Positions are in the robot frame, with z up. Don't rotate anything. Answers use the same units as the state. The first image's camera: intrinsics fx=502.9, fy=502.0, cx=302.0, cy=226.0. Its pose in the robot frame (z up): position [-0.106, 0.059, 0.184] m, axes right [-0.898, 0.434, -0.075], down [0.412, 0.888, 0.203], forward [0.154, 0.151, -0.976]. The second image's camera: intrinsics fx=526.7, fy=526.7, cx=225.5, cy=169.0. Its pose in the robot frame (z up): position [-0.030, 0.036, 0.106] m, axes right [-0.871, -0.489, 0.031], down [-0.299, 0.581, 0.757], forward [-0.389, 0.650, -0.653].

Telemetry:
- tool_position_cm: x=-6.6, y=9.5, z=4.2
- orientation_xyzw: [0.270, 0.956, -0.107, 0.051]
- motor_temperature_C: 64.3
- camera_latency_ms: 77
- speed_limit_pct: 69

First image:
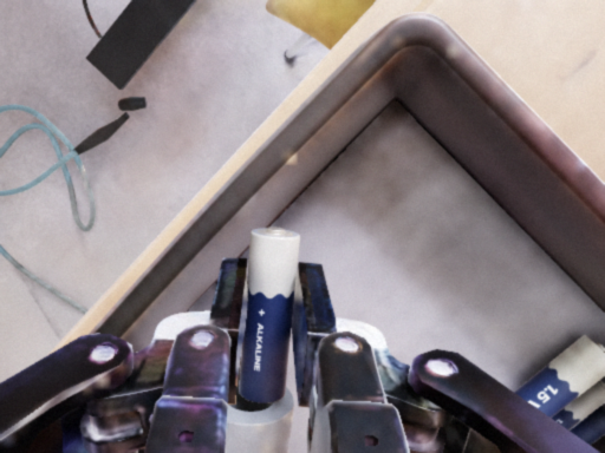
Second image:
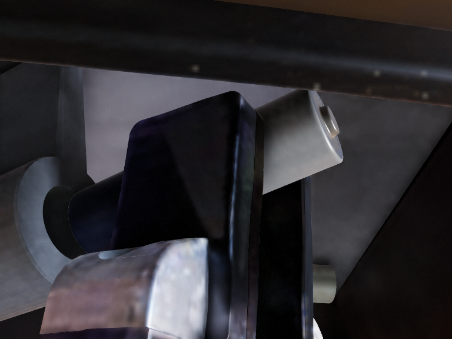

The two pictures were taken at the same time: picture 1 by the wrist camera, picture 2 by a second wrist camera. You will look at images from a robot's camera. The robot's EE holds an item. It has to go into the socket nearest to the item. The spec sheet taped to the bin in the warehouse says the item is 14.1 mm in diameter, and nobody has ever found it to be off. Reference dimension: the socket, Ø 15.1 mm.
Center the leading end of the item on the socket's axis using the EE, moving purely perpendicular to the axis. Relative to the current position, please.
x=0.3, y=-0.2, z=0.1
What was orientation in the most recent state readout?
[0.270, 0.956, -0.107, 0.051]
